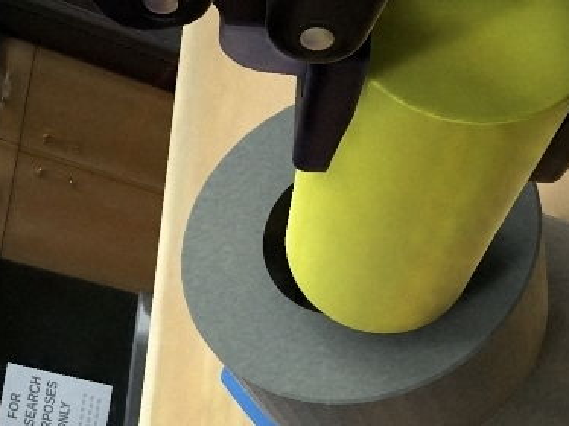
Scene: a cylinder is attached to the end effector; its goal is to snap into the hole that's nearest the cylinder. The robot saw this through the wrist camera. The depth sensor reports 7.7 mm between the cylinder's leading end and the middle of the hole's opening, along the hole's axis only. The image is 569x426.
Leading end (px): [378, 247]
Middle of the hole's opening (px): [350, 232]
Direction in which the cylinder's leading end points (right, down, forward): [-0.02, 0.34, 0.94]
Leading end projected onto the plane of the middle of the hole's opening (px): [384, 264]
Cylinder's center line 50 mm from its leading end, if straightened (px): [323, 97]

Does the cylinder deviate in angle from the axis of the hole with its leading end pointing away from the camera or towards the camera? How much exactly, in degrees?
Away, 9°

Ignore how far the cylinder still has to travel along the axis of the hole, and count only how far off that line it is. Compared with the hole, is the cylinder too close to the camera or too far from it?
Too close

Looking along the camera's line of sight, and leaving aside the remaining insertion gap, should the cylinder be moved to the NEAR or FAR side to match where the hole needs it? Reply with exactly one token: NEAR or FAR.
FAR

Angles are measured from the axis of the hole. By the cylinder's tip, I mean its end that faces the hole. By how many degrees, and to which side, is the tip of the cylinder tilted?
18° to the left
